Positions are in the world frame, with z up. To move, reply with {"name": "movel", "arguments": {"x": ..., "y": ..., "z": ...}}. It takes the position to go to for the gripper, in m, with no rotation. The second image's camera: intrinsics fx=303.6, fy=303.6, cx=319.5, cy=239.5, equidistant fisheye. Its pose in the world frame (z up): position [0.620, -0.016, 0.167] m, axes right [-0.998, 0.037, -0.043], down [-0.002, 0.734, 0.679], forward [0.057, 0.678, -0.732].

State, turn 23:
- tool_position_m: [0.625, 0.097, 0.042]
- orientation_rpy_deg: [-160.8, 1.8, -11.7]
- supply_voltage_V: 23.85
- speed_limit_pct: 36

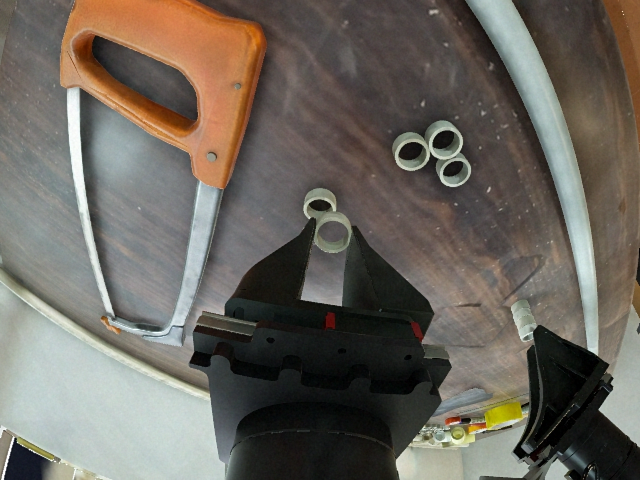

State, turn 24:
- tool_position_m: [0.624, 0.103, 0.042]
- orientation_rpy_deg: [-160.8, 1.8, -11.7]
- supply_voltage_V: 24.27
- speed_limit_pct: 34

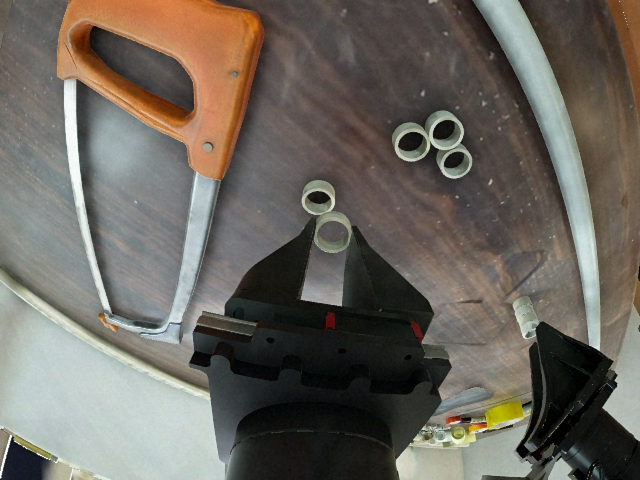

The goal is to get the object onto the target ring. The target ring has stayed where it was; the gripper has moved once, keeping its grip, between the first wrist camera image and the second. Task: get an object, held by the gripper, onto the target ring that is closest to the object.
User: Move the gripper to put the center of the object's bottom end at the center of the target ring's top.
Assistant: {"name": "movel", "arguments": {"x": 0.633, "y": 0.103, "z": 0.017}}
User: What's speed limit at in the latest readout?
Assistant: 34%
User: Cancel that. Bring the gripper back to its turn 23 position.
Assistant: {"name": "movel", "arguments": {"x": 0.625, "y": 0.097, "z": 0.042}}
